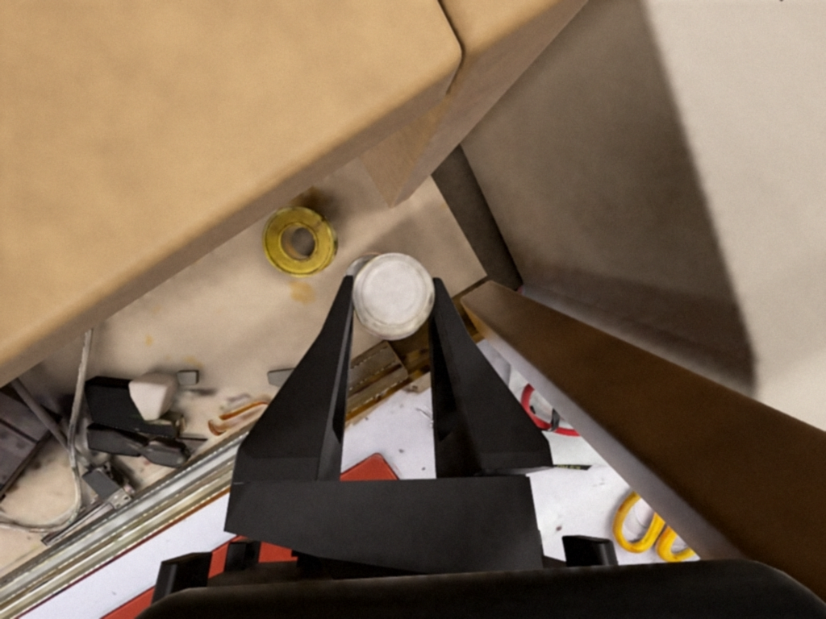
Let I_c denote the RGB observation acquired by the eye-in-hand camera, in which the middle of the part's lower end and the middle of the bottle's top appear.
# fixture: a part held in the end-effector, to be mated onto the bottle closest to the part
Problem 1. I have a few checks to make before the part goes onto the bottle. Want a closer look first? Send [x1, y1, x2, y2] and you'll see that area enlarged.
[300, 200, 470, 370]
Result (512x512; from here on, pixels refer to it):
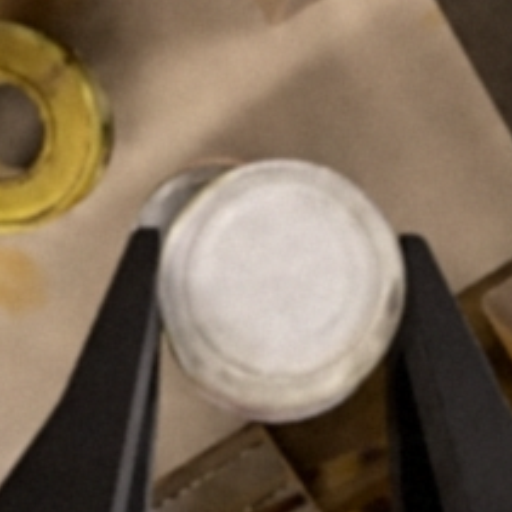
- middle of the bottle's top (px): x=217, y=266
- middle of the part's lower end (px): x=277, y=302
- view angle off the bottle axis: 9 degrees
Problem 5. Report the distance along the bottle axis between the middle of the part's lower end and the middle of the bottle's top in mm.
Hard to tell from nearly end-on: probably 3 to 20 mm. A side view would settle it.
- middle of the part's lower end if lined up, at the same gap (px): x=216, y=276
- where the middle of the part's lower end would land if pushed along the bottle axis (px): x=275, y=291
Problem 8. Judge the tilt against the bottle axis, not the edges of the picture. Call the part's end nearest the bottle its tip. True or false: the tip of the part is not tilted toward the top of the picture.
True
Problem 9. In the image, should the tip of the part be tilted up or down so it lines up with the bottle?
up
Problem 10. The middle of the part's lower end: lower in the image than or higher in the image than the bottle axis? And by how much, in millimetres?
lower, 3.7 mm
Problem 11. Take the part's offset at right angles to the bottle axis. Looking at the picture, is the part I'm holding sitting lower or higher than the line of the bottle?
lower
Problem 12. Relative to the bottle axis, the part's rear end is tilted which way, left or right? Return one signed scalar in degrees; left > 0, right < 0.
-1
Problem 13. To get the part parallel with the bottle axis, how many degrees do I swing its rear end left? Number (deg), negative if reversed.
1
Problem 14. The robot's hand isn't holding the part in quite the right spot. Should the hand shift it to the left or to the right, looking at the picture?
It should shift it to the left.
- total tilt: 23 degrees
